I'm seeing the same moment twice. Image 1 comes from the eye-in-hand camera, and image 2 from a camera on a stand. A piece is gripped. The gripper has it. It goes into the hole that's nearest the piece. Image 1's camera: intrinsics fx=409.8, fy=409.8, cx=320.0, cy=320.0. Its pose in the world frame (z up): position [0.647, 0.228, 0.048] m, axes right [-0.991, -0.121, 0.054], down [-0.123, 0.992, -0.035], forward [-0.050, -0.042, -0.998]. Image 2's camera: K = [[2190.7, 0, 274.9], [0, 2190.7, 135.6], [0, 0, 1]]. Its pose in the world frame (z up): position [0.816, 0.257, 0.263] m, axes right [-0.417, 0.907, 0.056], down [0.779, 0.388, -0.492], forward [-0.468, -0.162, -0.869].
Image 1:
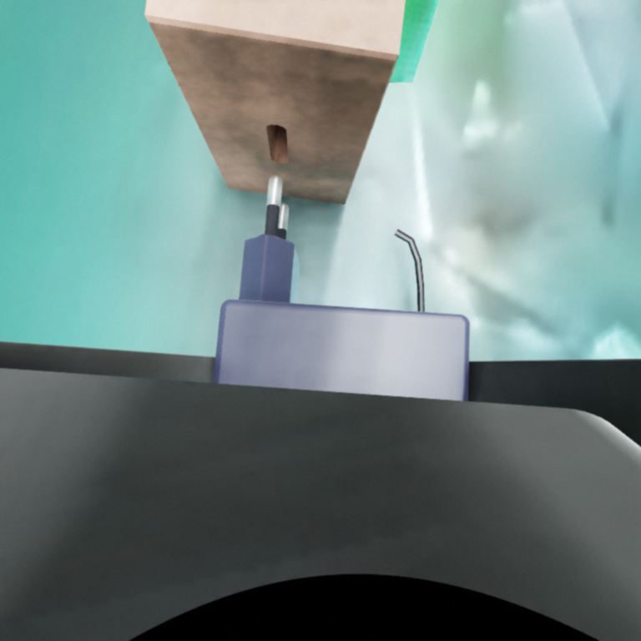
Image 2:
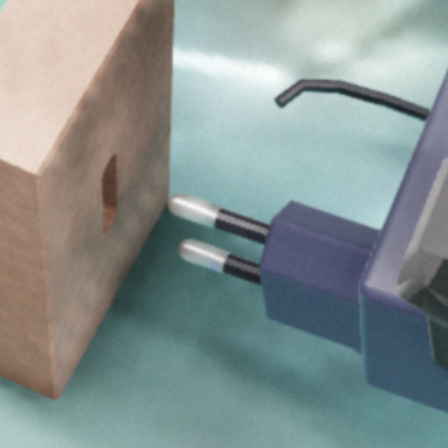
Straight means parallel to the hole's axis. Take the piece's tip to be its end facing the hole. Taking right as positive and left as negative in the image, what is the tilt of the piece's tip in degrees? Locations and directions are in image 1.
-2.1°
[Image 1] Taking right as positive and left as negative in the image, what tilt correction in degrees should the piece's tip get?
2.1°
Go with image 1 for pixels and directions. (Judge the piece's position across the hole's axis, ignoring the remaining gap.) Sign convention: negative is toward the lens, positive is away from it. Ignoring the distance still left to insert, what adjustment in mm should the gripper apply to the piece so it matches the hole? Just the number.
-4
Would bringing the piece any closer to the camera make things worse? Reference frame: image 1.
No
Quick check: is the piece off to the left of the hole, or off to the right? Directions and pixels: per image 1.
It's off to the right.
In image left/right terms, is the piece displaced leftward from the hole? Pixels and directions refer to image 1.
No
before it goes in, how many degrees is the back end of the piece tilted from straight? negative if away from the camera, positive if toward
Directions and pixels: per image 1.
+5.1°
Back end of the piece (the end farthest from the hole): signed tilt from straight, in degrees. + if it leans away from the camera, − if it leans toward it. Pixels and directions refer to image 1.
-5.1°
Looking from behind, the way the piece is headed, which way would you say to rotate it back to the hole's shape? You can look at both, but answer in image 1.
Clockwise.
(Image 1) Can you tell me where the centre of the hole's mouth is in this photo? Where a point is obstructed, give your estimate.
(278, 146)
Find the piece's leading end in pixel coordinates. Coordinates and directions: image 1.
(280, 190)
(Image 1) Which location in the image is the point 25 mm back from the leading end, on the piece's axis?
(273, 271)
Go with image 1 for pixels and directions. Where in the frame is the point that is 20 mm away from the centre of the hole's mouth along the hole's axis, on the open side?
(269, 213)
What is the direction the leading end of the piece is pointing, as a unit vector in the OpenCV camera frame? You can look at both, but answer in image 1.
[0.07, -0.99, 0.12]
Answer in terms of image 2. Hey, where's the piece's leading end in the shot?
(174, 224)
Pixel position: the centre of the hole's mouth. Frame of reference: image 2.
(109, 194)
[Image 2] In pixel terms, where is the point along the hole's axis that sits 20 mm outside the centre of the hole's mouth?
(215, 241)
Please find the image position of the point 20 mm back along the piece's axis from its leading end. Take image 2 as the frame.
(281, 261)
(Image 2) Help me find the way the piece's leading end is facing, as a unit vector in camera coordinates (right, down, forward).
[-0.93, -0.31, 0.21]
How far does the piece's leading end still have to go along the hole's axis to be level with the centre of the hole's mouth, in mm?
12 mm
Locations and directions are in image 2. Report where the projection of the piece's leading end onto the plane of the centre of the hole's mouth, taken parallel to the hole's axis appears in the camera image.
(114, 197)
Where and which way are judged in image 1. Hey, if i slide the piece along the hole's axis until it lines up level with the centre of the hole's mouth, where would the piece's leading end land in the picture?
(284, 153)
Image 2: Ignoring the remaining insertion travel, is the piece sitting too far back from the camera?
Yes.
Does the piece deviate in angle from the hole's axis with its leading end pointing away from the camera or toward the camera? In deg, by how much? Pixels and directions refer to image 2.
3.3° away
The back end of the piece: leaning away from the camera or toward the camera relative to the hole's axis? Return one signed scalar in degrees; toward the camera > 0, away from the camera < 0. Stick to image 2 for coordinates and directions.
3.3
